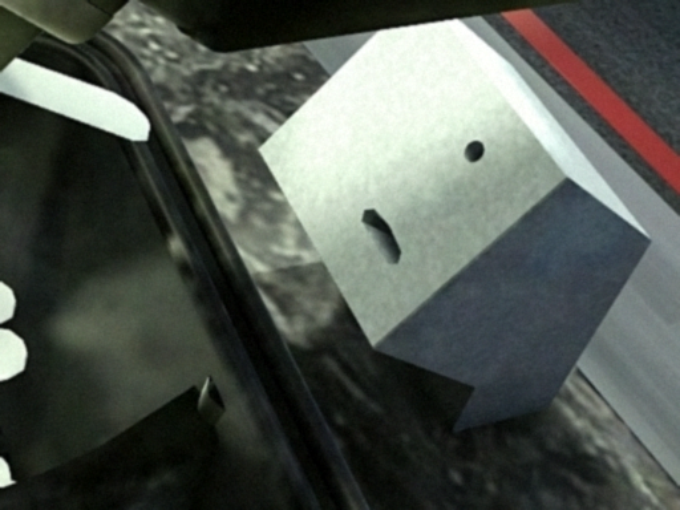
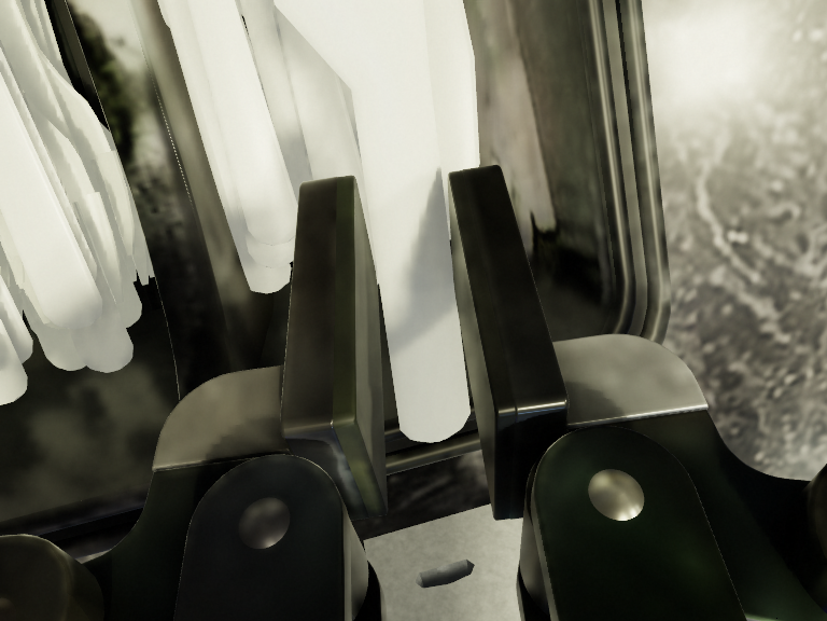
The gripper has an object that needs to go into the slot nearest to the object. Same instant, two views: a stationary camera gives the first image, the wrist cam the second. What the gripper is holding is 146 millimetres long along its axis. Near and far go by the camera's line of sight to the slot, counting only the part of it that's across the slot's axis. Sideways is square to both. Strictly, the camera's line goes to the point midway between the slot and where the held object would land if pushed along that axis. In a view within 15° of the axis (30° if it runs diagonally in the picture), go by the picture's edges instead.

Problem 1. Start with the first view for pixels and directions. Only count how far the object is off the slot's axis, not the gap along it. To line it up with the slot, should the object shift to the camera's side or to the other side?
the camera's side

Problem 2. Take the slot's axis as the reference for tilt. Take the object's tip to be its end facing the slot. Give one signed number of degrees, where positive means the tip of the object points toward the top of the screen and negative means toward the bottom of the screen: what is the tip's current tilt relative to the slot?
6

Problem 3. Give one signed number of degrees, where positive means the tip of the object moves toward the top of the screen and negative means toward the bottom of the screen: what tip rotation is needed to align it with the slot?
-6

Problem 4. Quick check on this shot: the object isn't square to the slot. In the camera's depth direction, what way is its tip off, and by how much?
Toward the camera, 4°

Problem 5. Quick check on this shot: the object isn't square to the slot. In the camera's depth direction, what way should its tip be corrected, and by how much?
Away from the camera, 4°

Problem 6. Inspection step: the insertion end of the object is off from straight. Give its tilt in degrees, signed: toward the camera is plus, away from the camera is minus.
4°
